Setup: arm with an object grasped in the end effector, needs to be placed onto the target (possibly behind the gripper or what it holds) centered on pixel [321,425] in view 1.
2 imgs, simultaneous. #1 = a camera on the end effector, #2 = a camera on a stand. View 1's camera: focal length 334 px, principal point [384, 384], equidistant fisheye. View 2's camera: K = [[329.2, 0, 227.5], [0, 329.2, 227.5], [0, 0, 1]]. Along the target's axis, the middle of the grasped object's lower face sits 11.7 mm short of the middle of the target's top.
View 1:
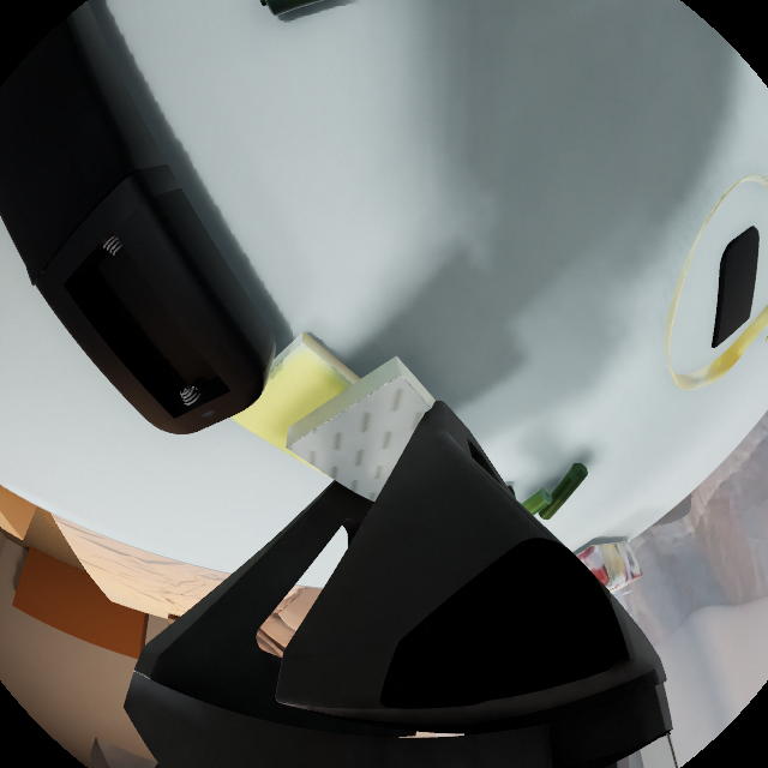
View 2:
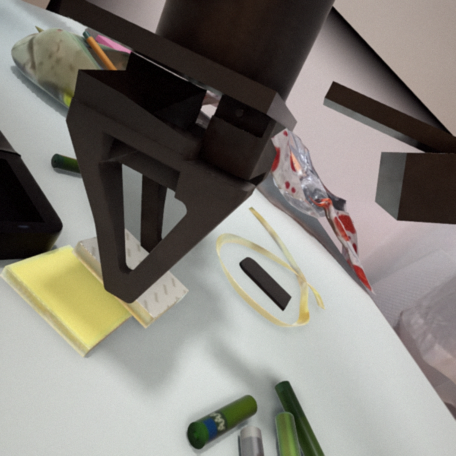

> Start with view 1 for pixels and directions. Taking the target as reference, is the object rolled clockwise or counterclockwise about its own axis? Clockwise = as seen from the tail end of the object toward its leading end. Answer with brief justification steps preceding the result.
Across its leading end, its midline runs from [347, 468] to [447, 413]
Matched to the target, that would run from [349, 470] to [445, 411]
So it's rolled about 4° clockwise
So: clockwise
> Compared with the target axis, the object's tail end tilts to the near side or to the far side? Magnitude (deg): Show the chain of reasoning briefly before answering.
If it were straight, the object would be seen about 50° from end-on
It's seen about 50° from end-on
Its tail end leans 50 - 50 = 0°
So: 0 degrees
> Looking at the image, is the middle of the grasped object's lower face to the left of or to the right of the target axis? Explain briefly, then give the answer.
Leading end at [394, 443], target at [321, 425]
Gap along the axis ≈ 11.7 mm
Pushed straight on, it lands at [388, 415]
Its miss has a component of 67.9 px right
Scale that way ≈ 3.16 px/mm
Offset = 67.9 / 3.16 = 21.5 mm
So: right
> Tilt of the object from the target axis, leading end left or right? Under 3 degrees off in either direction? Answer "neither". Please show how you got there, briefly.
Leading end at [394, 443]
10 mm back along its center line: [398, 470]
If it were straight, that would be at [399, 470]
The difference has a component of 0.7 px left
At about 3.66 px/mm, that's 0.7 / 3.66 = 0.2 mm
Its tail end leans asin(0.2 / 10) = 1° that way, so its leading end points right
So: neither
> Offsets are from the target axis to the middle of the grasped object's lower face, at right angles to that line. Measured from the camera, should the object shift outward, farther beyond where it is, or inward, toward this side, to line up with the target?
Outward
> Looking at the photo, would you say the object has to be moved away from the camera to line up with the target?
Yes
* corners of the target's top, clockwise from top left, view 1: [226, 416], [303, 342], [414, 432], [335, 481]
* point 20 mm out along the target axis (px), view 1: [321, 476]
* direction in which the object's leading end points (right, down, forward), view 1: [-0.10, -0.62, 0.77]
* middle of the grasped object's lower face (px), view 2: [130, 278]
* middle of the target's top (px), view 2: [78, 289]
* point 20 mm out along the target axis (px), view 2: [99, 260]
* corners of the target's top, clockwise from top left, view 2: [5, 266], [70, 244], [137, 308], [89, 348]
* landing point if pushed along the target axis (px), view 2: [118, 293]
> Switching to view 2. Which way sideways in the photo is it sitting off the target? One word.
right
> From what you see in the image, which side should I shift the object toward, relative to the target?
The left
